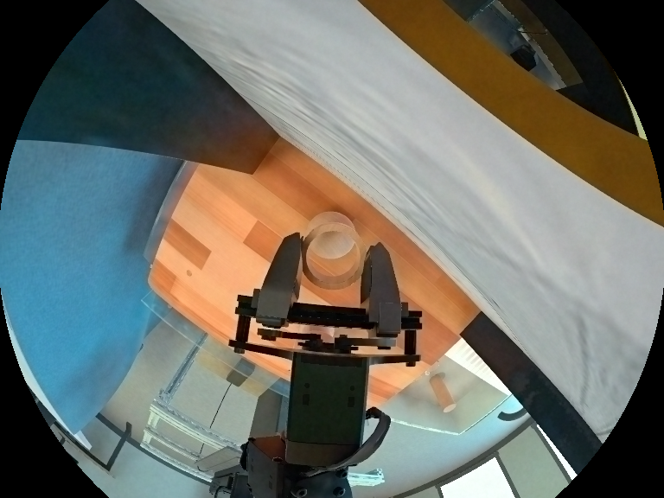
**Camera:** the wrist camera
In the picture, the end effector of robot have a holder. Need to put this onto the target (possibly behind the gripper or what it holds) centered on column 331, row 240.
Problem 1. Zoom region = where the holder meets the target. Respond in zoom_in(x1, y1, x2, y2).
zoom_in(290, 190, 390, 290)
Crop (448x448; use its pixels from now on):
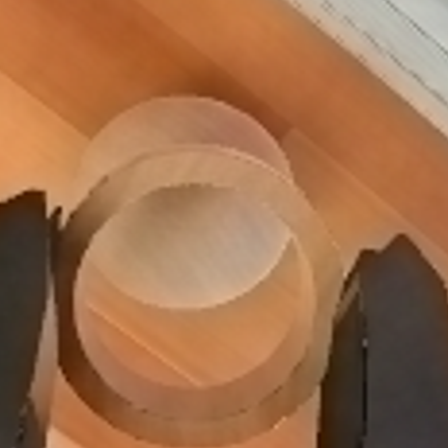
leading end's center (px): (192, 282)
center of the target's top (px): (186, 228)
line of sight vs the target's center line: 15°
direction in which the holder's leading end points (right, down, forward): [-0.02, -0.18, 0.98]
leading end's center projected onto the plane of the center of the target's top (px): (186, 235)

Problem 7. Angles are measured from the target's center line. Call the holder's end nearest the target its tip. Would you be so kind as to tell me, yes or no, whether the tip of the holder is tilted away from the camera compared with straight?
Yes

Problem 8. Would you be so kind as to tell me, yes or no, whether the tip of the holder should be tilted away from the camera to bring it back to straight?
No

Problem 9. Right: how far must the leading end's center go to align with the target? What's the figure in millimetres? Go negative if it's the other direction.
0.3

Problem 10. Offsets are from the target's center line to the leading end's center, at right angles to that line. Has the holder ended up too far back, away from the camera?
Yes

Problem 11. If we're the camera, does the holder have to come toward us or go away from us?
toward us
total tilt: 7°
